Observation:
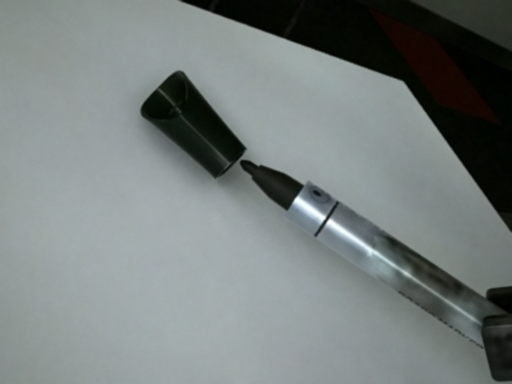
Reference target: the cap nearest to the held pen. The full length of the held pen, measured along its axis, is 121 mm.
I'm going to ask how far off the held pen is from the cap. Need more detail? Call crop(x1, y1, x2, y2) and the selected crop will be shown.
crop(200, 130, 310, 240)
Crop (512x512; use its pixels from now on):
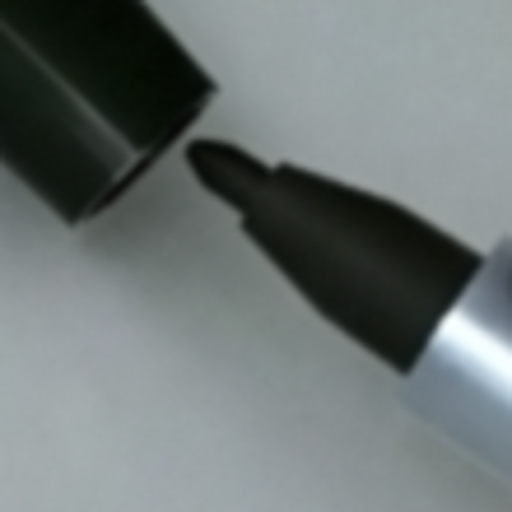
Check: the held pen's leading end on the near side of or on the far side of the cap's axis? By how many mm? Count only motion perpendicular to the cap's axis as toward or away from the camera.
Can't tell exactly from this view: probably between 11 mm to the near side and 9 mm to the far side. A closer look or another angle would help.
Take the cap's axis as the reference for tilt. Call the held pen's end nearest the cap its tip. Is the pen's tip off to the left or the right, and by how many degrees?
The left, 12°
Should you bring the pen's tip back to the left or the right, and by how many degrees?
The right, 12°
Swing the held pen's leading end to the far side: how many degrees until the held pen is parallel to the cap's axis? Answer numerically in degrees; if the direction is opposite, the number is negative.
-3
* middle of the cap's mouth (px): (146, 159)
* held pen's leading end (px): (186, 144)
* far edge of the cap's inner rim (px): (151, 163)
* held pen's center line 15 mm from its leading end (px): (350, 254)
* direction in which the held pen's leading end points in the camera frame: [-0.83, -0.56, 0.07]
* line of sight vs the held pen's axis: 83°
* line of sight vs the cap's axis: 86°
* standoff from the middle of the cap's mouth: 1 mm
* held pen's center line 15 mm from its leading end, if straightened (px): (324, 286)
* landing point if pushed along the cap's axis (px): (175, 132)
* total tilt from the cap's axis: 12°
